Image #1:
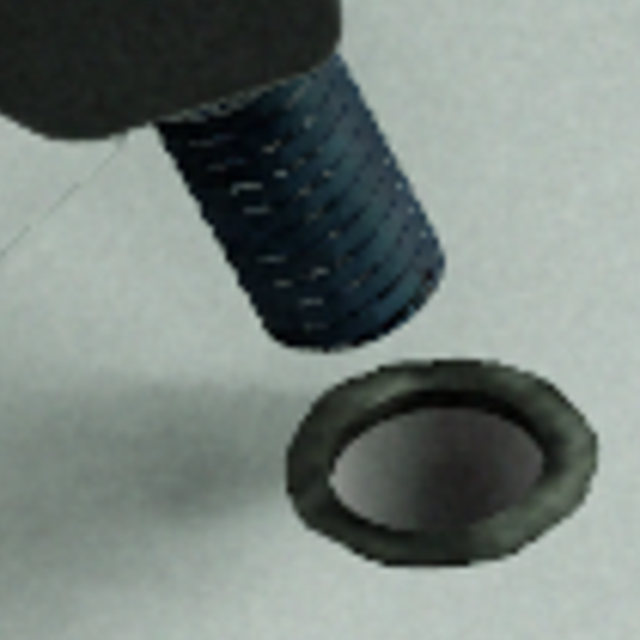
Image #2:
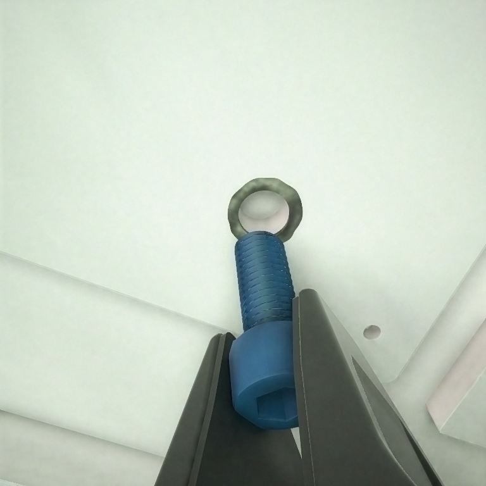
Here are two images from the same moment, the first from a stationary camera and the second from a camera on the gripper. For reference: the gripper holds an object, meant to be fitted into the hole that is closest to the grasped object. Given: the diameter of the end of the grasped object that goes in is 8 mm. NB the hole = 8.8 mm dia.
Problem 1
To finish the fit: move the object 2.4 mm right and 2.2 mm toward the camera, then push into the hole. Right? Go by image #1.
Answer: No. Swing the object's tail end 17.4° right and 2.4° toward the camera, pivoting on its leading end. Then make that move, and slide it straight in.
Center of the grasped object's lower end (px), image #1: (356, 292)
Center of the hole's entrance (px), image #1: (435, 459)
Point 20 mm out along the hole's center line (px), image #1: (391, 81)
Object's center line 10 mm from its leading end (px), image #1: (259, 114)
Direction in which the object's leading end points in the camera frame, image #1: [0.40, 0.72, 0.56]
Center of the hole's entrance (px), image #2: (264, 215)
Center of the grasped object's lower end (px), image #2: (259, 249)
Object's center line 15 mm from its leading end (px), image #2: (271, 320)
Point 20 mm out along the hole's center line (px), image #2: (274, 266)
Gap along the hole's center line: 7.6 mm
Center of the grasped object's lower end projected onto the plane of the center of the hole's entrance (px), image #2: (256, 231)
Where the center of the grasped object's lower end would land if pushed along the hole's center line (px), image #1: (373, 432)
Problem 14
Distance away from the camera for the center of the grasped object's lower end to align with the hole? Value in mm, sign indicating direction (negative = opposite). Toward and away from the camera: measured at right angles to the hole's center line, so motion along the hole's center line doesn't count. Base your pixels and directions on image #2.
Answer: -2.7
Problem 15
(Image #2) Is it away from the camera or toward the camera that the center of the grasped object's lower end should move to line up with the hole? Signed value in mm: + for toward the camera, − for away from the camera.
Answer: 2.7
